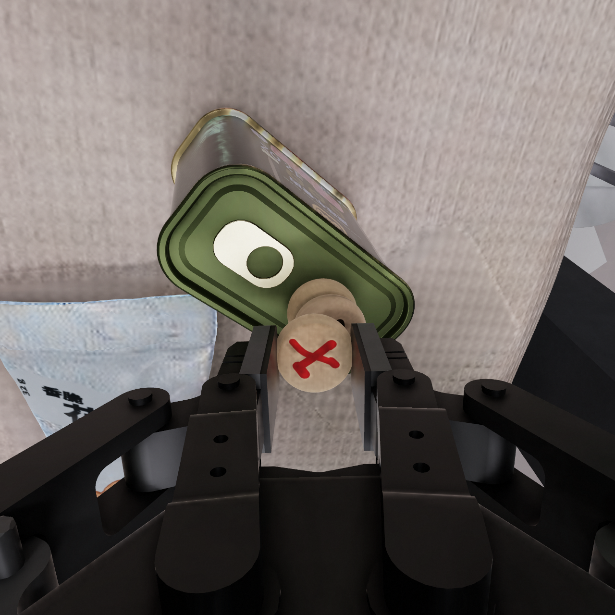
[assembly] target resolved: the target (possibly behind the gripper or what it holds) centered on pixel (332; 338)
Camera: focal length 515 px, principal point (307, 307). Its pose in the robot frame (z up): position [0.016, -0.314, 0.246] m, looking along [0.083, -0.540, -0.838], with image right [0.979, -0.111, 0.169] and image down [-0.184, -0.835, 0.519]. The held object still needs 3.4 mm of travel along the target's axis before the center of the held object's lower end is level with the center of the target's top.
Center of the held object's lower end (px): (314, 346)
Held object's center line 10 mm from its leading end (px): (314, 359)
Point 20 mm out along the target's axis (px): (347, 376)
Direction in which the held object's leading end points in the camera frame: [0.00, -0.29, 0.96]
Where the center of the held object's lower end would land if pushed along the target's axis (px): (312, 340)
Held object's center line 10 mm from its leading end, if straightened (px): (320, 366)
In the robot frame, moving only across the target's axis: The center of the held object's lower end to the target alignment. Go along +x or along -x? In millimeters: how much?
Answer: 6.9 mm +x
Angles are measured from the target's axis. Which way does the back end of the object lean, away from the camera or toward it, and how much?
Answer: Toward the camera, 17 degrees.
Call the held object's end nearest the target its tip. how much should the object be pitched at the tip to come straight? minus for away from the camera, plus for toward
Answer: +17°
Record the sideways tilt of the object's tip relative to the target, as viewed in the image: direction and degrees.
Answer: Right, 5°
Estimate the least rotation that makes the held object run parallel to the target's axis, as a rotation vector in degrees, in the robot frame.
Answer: [16, 8, 0]
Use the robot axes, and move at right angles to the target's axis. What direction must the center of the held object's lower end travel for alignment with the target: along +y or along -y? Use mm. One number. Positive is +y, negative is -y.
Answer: -0.7
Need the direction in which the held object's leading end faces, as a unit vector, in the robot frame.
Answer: [0.14, -0.27, -0.95]
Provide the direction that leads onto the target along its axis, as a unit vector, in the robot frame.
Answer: [0.00, 0.00, -1.00]
